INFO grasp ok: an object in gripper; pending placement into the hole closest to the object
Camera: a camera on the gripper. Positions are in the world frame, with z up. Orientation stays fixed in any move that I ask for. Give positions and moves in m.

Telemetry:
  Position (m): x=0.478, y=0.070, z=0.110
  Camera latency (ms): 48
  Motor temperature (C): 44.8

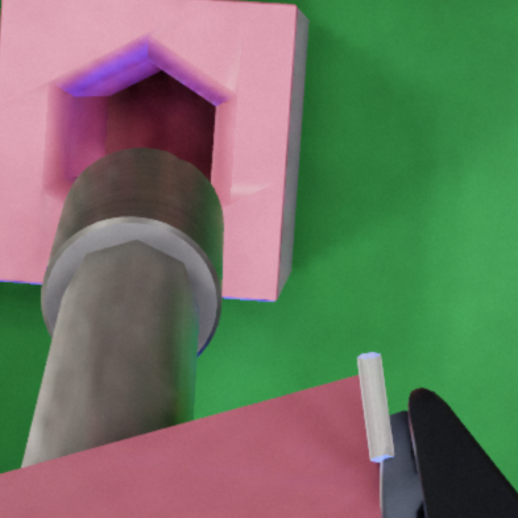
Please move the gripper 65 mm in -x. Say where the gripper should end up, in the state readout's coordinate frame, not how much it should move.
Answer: x=0.413, y=0.070, z=0.110
